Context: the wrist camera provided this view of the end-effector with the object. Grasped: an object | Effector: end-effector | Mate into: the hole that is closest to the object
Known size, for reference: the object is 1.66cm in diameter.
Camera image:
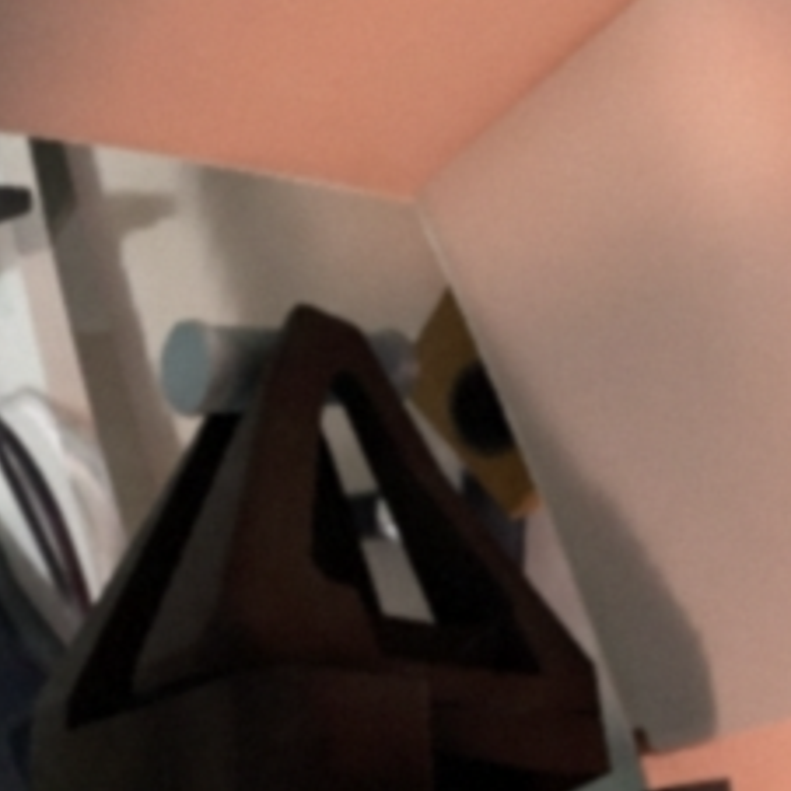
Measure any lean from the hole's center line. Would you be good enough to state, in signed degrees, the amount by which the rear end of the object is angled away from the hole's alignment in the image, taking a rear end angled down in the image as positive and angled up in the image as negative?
-2°
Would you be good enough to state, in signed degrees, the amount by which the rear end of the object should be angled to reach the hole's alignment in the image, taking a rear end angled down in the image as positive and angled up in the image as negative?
+2°
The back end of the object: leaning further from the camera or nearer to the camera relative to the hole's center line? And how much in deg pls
1 deg nearer
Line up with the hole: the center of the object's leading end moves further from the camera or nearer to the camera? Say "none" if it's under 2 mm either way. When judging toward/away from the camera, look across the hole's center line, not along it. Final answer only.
none
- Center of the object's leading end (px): [390, 368]
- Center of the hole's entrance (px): [486, 408]
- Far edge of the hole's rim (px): [454, 410]
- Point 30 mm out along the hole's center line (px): [399, 419]
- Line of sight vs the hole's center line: 37 deg
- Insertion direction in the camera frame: [0.76, -0.03, 0.64]
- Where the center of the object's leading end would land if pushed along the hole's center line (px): [480, 362]
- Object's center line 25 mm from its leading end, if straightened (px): [297, 373]
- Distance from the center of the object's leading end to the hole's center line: 11 mm
